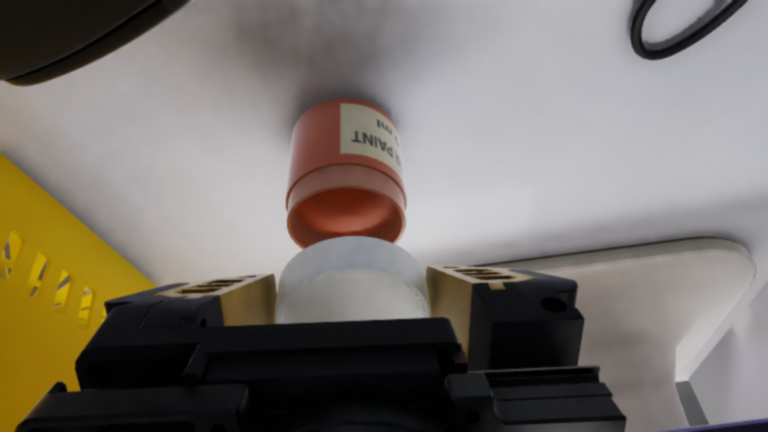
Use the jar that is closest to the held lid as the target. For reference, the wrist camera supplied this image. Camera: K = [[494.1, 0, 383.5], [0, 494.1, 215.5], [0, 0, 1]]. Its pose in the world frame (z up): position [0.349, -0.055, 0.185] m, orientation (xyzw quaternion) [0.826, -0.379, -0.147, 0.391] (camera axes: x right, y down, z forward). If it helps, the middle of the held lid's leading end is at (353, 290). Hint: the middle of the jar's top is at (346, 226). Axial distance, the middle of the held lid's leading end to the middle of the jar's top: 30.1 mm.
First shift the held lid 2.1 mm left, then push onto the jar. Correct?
No. Tilt the held lid's rear end 9.8° to the far side, pivoting on its leading end. Then make that move, and push it straight on.
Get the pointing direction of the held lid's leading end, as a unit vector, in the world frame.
[-0.14, -0.10, -0.99]
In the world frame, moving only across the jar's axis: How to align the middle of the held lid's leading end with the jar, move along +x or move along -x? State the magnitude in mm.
-x, 1.0 mm
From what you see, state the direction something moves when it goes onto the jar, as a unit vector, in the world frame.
[0.00, 0.00, -1.00]
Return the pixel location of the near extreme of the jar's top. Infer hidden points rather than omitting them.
(346, 184)
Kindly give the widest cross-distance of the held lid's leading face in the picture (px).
147 px
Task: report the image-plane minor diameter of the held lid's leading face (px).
100 px
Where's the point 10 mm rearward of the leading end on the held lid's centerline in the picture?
(353, 311)
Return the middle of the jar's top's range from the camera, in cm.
20.3 cm
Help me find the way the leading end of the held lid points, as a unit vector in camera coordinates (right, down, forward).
[-0.07, -0.63, 0.77]
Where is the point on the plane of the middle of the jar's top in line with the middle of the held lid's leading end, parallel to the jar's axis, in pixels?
(352, 227)
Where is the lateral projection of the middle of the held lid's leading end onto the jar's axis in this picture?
(347, 289)
